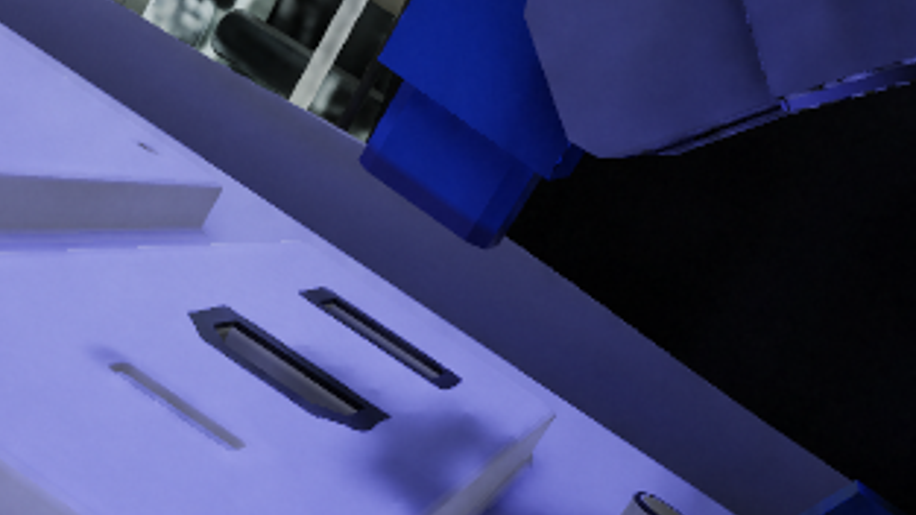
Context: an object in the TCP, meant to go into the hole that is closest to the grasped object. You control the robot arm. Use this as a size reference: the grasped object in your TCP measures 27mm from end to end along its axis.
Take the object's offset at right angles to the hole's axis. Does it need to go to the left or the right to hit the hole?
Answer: left

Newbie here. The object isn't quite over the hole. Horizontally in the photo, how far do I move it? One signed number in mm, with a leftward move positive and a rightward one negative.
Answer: +4.3 mm

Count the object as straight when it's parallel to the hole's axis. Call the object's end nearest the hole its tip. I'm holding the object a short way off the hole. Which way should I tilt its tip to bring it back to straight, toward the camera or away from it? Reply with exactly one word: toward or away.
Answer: toward

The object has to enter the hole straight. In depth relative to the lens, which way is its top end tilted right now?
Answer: Toward the lens

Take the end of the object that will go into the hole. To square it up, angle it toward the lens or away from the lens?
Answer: Toward the lens
